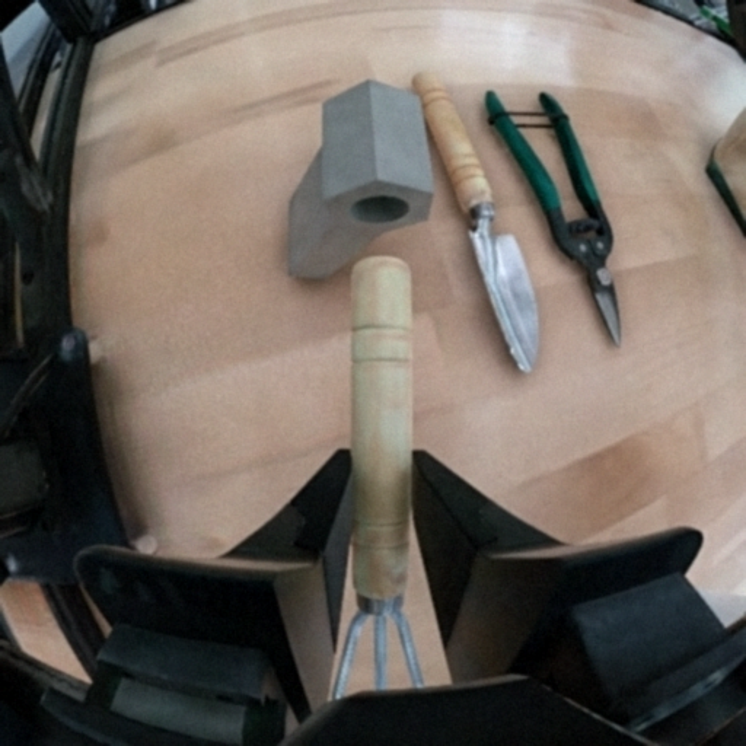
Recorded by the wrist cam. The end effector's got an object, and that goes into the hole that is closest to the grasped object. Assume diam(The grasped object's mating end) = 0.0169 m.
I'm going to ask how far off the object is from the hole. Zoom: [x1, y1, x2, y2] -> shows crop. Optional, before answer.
[210, 170, 540, 500]
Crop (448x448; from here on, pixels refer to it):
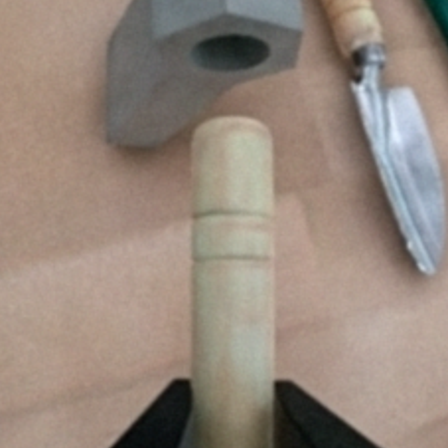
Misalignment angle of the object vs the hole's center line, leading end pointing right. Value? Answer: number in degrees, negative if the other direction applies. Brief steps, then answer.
Leading end at (232, 124)
50 mm back along its center line: (231, 363)
If it were straight, that would be at (246, 363)
The difference has a component of 14.6 px left
At about 4.89 px/mm, that's 14.6 / 4.89 = 3.0 mm
Its back end leans asin(3.0 / 50) = 3° that way, so its leading end points right
Final answer: 3
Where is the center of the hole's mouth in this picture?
(229, 54)
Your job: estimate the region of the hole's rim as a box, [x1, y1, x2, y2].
[188, 34, 270, 71]
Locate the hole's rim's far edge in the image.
(231, 71)
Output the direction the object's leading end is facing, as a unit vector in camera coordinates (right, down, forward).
[0.00, -1.00, 0.05]
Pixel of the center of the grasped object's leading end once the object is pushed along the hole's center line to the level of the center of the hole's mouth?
(227, 54)
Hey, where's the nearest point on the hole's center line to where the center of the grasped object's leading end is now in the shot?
(234, 124)
